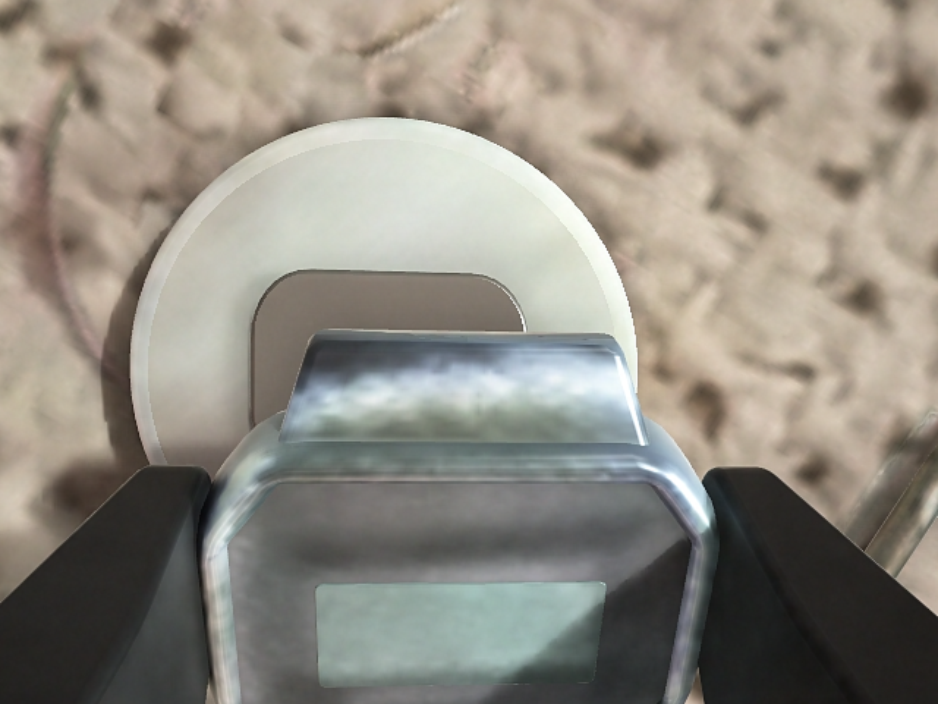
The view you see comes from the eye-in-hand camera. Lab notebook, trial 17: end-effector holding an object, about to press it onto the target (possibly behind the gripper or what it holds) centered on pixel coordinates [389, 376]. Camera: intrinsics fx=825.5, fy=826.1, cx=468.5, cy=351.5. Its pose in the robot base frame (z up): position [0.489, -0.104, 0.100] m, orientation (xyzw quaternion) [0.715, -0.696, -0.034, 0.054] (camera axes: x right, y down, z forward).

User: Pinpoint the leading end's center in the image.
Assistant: (455, 561)
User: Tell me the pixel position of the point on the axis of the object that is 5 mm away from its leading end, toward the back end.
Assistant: (459, 607)
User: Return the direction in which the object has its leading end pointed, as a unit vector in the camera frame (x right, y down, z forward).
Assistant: [-0.06, -0.40, 0.91]
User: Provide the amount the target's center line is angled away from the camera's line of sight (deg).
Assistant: 9.7°
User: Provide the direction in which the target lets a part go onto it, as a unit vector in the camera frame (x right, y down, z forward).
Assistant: [-0.03, -0.13, 0.99]
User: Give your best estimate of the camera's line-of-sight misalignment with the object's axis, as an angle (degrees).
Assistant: 38.1°
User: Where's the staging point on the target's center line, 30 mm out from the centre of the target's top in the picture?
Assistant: (361, 440)
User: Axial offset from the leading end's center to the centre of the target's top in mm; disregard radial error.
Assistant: Unclear when looking along the axis: about 24 to 35 mm. A side view would settle it.
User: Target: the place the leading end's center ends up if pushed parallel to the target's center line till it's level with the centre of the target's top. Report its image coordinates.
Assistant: (452, 463)
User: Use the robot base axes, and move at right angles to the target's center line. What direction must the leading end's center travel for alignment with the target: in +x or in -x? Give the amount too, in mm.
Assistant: +x, 9.6 mm
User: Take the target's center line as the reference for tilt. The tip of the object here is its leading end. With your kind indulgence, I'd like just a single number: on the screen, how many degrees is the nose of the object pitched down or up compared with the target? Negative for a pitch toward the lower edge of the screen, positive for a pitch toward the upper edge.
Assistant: +16.6°
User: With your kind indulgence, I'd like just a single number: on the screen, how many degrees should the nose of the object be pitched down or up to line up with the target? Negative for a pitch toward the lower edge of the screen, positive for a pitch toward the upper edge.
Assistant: -16.6°
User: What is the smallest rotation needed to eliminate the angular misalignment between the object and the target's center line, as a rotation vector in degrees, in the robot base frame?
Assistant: [-3, 16, 0]
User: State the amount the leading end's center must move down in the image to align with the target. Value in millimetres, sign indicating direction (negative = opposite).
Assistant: -9.8
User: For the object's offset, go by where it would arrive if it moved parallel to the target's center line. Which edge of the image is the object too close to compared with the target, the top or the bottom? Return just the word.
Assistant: bottom
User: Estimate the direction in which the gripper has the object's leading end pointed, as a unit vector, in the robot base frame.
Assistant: [0.28, 0.05, -0.96]
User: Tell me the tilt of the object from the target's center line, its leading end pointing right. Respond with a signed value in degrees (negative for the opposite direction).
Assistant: -2.2
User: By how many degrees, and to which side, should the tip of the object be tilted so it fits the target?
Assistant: 2.2° to the right
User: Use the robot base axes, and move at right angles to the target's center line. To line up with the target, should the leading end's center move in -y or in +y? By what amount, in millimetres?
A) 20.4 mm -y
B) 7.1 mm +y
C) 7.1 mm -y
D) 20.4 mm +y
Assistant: B
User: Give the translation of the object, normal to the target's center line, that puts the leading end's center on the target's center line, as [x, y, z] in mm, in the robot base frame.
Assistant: [9.6, 7.1, 0.0]
